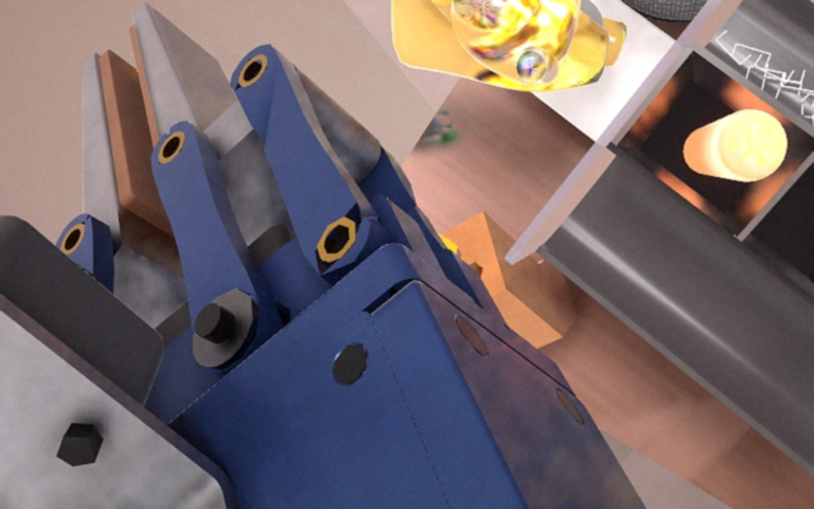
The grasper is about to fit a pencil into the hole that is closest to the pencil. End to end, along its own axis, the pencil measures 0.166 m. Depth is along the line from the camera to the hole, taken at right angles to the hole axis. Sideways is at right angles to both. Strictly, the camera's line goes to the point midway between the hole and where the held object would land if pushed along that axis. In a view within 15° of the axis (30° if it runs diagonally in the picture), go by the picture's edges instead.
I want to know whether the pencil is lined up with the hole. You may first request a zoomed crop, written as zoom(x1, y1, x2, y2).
zoom(420, 200, 530, 310)
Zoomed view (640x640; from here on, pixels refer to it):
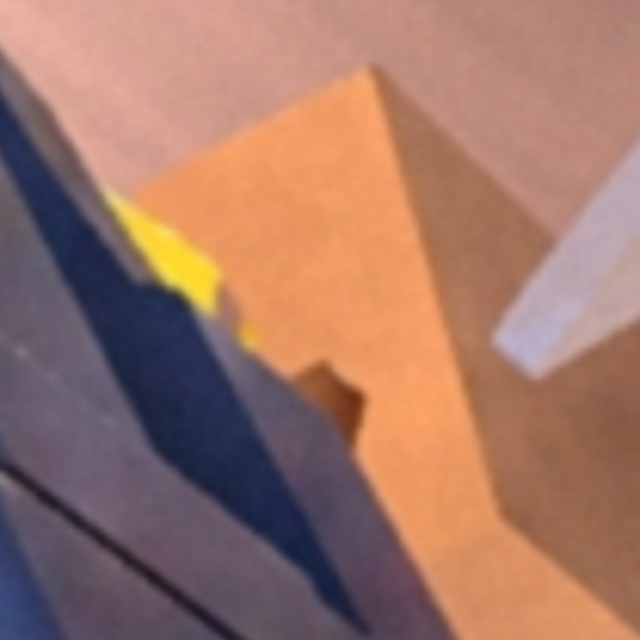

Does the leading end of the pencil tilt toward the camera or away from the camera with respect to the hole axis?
away

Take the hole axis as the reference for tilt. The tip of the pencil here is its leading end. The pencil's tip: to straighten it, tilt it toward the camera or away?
Toward, by 9°.

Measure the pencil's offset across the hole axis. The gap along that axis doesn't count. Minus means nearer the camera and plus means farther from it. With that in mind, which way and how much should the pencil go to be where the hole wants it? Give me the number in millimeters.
-6 mm

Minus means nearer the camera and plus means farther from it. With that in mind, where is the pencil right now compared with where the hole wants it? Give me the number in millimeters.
+6 mm

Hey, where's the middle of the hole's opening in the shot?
(306, 426)

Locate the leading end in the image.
(248, 342)

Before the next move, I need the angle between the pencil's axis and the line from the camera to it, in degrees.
30°

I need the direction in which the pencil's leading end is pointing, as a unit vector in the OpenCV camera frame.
[0.48, 0.26, 0.84]

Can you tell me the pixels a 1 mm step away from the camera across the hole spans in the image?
12.1

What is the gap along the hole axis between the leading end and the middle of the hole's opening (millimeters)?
3 mm

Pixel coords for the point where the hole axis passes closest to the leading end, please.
(284, 408)

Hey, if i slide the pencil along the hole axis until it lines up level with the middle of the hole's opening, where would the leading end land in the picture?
(271, 361)

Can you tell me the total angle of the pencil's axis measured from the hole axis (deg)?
10°
